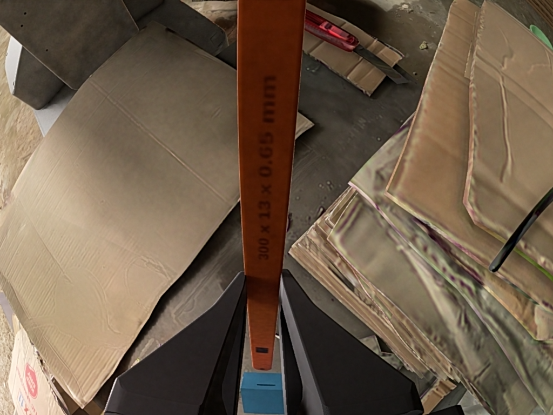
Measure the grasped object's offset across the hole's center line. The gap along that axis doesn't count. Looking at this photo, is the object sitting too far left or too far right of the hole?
It's sitting too far left.
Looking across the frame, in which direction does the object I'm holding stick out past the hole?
To the left.
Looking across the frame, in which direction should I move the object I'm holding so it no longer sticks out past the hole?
To the right.
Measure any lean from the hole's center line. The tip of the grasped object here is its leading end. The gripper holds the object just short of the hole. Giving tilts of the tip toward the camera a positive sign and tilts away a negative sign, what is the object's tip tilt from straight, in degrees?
-31°
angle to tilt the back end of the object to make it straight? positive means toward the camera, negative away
-31°
